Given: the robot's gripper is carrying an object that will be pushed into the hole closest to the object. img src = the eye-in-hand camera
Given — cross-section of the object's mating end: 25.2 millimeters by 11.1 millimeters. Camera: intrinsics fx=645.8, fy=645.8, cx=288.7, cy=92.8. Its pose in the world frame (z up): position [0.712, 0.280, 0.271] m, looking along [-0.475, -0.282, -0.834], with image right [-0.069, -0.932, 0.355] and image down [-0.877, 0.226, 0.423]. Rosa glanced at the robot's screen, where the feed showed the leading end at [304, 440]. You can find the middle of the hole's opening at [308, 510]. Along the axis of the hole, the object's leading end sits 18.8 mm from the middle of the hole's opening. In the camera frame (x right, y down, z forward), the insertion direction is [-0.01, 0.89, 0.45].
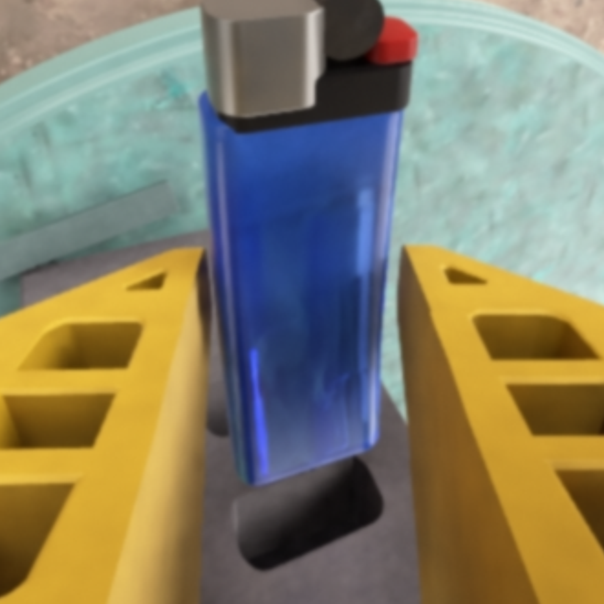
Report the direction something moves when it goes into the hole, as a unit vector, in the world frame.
[-1.00, 0.08, 0.00]
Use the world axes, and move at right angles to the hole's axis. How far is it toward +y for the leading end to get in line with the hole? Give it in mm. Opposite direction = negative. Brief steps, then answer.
Move to the right ≈ 1.1 mm, along [-0.07, -0.91, 0.40]
Move further from the camera ≈ -0.5 mm, along [-0.03, -0.40, -0.91]
y: 1.1 × -0.91 + -0.5 × -0.4 = -0.8 mm
So: -0.8
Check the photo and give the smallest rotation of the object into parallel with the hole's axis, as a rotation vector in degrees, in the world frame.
[0, 1, -1]
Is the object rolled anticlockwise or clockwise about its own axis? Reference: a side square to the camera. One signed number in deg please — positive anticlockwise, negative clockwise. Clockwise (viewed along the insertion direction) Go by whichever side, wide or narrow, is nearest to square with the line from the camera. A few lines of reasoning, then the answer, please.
Across its leading end, its midline runs from [232, 459] to [373, 422]
Square to the camera, that would run from [232, 438] to [378, 442]
So it's rolled about 17° anticlockwise
So: +17
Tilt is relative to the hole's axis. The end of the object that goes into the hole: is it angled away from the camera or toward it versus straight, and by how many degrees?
Away from the camera, 2°
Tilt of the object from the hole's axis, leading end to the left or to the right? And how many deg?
0°
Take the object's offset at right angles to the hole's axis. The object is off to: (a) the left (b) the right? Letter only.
a
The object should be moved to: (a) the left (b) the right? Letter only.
b
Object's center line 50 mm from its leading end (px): [307, 205]
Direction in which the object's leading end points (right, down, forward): [0.00, 0.88, 0.47]
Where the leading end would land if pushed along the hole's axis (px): [303, 507]
